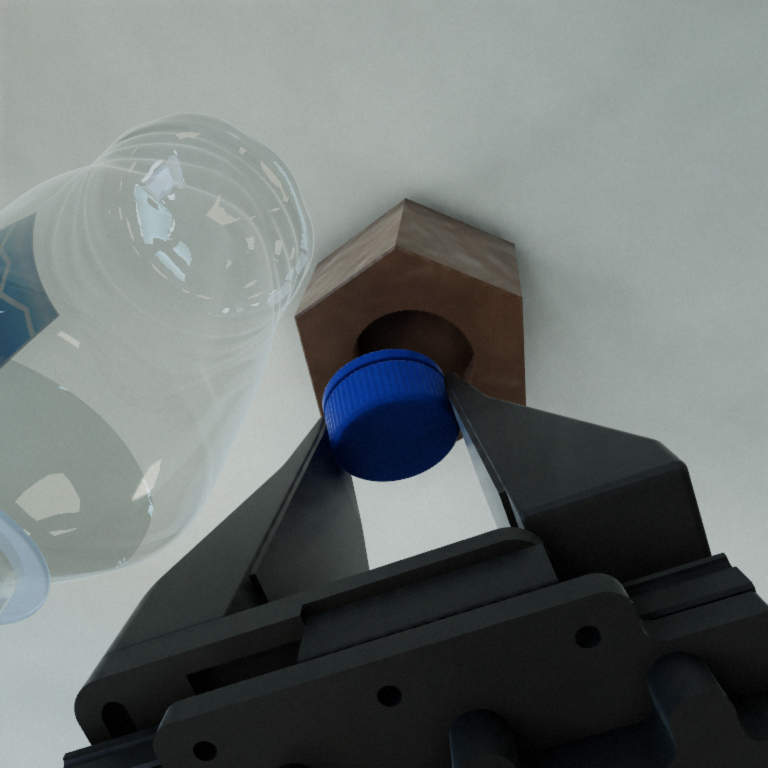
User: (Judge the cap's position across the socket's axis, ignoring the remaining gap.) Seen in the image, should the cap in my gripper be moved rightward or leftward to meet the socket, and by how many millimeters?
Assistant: Rightward, 5.8 mm

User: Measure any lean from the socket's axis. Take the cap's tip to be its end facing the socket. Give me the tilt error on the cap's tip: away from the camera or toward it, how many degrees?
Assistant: Toward the camera, 7°

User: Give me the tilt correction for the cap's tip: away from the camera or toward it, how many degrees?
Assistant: Away from the camera, 7°

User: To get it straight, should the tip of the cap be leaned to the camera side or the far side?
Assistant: Lean it 7° to the far side.

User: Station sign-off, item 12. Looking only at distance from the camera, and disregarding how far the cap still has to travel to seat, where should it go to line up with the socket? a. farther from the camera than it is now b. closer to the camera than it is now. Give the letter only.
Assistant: b

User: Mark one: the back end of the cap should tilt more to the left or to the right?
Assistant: left
